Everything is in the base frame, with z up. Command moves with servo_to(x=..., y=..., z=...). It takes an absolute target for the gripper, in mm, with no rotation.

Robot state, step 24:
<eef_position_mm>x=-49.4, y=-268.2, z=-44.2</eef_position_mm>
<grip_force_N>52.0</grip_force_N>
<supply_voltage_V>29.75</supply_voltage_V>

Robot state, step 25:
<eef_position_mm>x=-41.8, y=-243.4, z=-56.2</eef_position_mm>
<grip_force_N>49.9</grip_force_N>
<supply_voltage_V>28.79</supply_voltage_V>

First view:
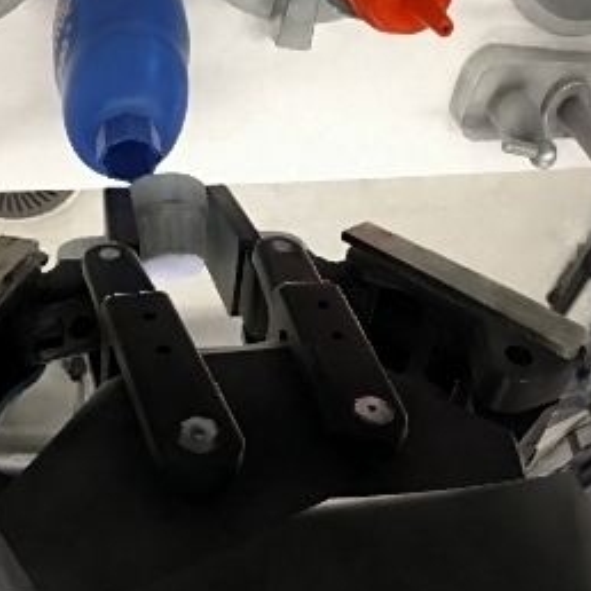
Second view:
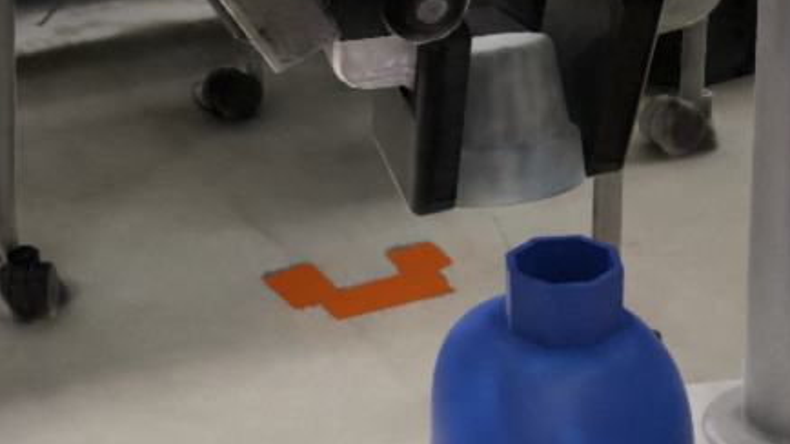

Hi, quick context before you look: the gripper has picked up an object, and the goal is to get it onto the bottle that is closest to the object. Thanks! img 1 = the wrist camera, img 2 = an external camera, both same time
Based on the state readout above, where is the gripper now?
x=-41.8, y=-243.4, z=-56.2
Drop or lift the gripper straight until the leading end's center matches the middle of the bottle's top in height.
servo_to(x=-41.8, y=-243.4, z=-70.1)
